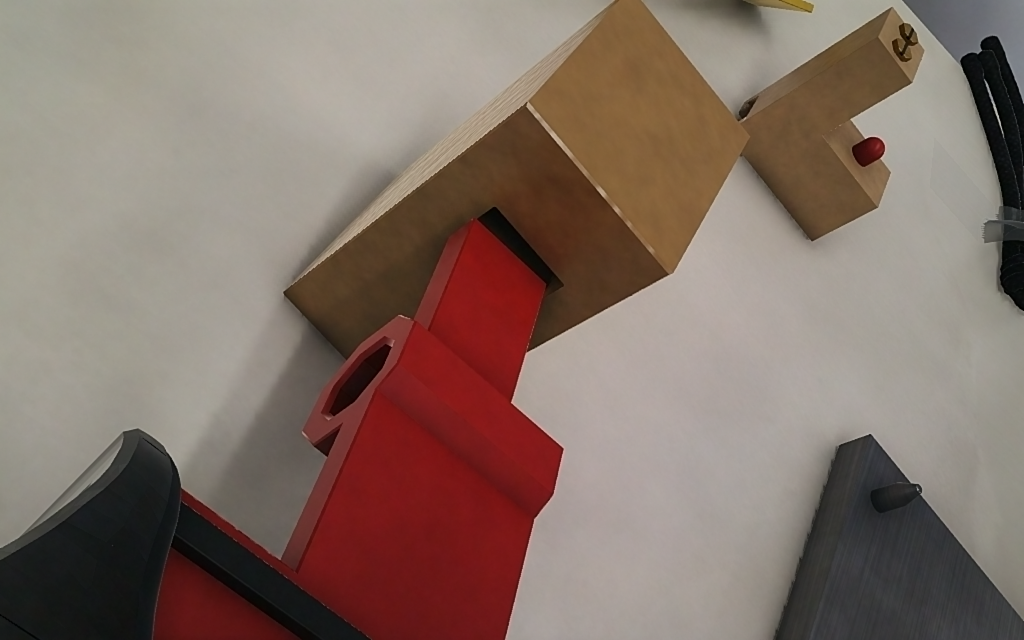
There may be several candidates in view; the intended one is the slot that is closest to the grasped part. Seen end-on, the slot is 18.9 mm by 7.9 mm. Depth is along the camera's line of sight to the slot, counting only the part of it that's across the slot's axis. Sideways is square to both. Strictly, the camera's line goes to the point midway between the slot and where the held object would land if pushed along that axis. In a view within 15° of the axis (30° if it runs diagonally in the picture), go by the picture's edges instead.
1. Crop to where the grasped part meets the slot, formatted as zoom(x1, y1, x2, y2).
zoom(210, 120, 630, 540)
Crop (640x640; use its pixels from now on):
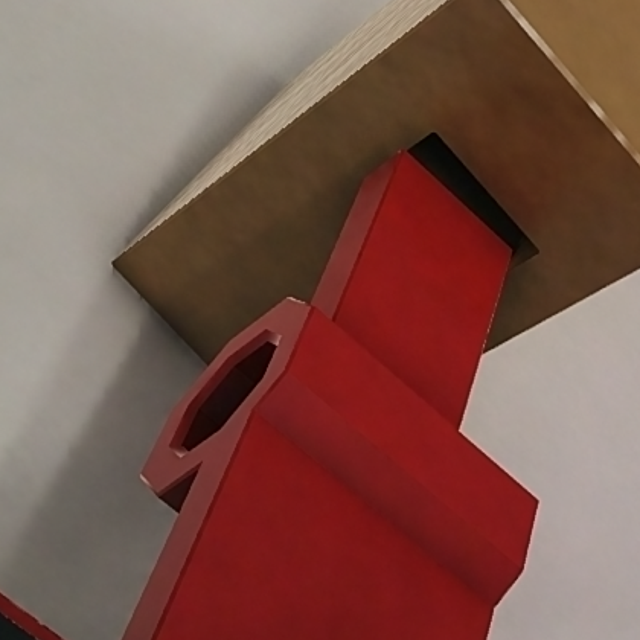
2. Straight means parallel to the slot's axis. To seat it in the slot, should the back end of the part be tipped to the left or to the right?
left
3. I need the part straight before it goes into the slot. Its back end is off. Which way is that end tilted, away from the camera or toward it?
Toward the camera.
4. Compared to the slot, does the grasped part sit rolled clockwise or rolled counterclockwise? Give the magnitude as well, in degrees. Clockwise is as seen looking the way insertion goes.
0°
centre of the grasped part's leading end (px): (439, 214)
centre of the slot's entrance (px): (466, 206)
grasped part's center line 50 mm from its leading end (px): (328, 521)
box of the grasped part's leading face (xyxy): [363, 146, 514, 278]
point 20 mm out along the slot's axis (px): (391, 305)
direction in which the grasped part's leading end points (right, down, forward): [0.20, -0.61, 0.77]
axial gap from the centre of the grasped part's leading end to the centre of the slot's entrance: 3 mm
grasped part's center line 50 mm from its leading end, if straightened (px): (219, 499)
